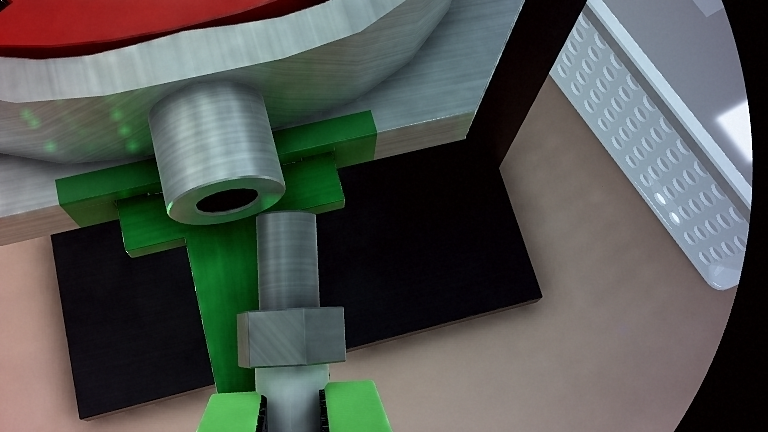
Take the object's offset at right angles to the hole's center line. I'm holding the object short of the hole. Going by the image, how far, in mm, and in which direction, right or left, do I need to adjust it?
9.0 mm, left

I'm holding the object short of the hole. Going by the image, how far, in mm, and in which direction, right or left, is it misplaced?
9.0 mm, right

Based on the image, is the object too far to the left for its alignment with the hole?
No

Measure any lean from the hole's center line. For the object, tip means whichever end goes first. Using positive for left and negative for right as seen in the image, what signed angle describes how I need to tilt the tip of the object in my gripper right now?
11°

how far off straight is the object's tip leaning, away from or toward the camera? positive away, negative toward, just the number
-10°

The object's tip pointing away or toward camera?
toward
